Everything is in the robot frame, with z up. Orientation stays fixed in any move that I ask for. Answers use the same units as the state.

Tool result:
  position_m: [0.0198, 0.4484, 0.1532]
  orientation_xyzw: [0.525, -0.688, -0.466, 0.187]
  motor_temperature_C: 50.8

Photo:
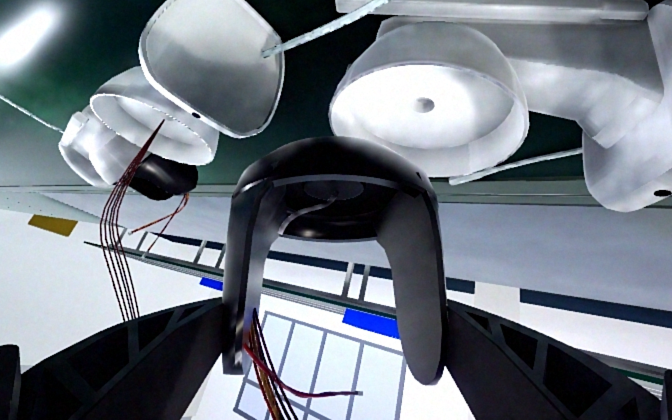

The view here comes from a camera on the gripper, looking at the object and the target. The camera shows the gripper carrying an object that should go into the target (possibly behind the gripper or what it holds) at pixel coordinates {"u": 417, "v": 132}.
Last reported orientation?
[0.525, -0.688, -0.466, 0.187]
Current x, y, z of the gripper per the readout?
[0.0198, 0.4484, 0.1532]
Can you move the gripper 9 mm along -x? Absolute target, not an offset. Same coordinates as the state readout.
[0.0108, 0.4484, 0.1532]
